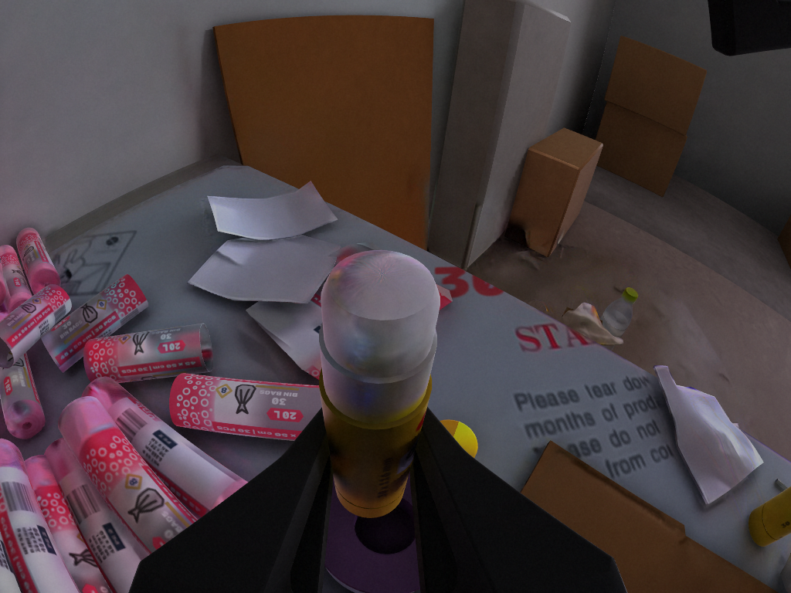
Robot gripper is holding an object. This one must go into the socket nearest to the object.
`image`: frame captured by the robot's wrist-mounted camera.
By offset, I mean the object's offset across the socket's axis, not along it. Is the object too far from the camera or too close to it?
Too far from the camera, by 6.8 mm.

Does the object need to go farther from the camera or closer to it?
Closer to the camera, by 6.8 mm.

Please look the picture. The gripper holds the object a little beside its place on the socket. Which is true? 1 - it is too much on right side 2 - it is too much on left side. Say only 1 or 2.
2
